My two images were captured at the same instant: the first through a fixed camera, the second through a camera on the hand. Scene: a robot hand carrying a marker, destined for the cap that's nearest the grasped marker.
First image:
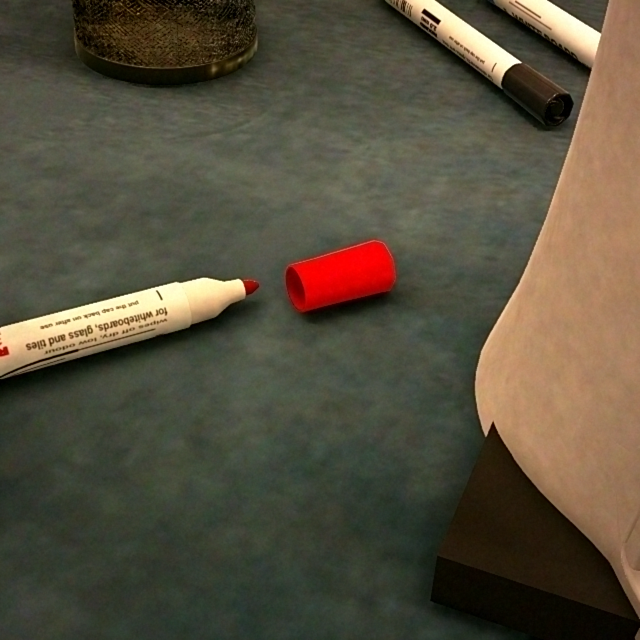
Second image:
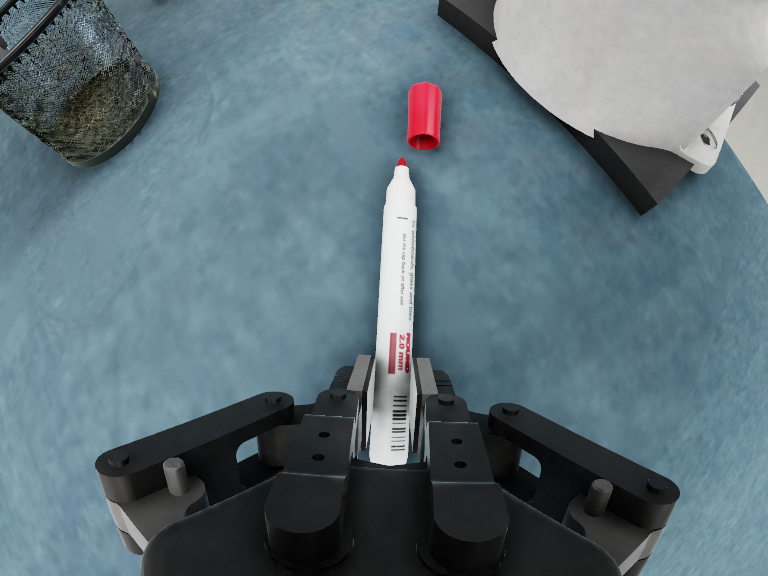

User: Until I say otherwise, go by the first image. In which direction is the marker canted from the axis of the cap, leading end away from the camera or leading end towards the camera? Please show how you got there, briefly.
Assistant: If it were straight, the marker would be seen about 70° from end-on
It's seen about 69° from end-on
Its tail end leans 70 - 69 = 1° towards the camera, so its leading end points away from the camera
Answer: away
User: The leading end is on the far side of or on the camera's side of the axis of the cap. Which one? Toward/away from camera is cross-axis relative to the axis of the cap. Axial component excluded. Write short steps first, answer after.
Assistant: The first image: leading end at (258, 284), cap at (295, 288)
The second image: leading end at (402, 158), cap at (423, 142)
Let g be the gap along the axis, d the offset away from the first image's camera, and s the offset downward in the first image
s ≈ -4.4 mm
In the first image it looks 11.1 mm out along the axis: 0.93 g + 0.37 d = 11.1
In the second image it looks -9.6 mm across the axis (right is positive): -0.81 d + 0.59 s = -9.6
Solving: g = 8.5 mm, d = 8.6 mm
Answer: far side
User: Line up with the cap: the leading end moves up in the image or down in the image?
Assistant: down
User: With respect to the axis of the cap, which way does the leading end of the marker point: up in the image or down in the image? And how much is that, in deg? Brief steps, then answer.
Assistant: Leading end at (258, 284)
50 mm back along its center line: (108, 324)
If it were straight, that would be at (107, 324)
The difference has a component of 0.1 px down in the image
At about 3.32 px/mm, that's 0.1 / 3.32 = 0.0 mm
Its tail end leans asin(0.0 / 50) = 0° that way
Answer: 0°
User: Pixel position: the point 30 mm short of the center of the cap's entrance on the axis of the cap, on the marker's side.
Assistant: (207, 312)
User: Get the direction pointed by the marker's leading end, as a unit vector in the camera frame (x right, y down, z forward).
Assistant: [0.88, -0.25, 0.41]
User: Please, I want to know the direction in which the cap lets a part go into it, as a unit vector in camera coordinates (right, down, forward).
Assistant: [0.89, -0.25, 0.38]
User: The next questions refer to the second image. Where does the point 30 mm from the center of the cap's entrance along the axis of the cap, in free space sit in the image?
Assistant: (421, 198)
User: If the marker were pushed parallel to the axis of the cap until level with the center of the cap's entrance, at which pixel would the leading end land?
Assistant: (403, 143)
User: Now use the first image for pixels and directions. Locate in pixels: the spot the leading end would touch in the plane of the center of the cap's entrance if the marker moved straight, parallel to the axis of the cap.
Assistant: (282, 278)
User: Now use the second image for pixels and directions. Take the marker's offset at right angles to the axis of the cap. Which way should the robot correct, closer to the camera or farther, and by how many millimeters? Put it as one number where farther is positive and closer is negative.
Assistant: -1.9 mm
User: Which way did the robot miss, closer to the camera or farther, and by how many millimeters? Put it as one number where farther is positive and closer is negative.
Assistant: +1.9 mm
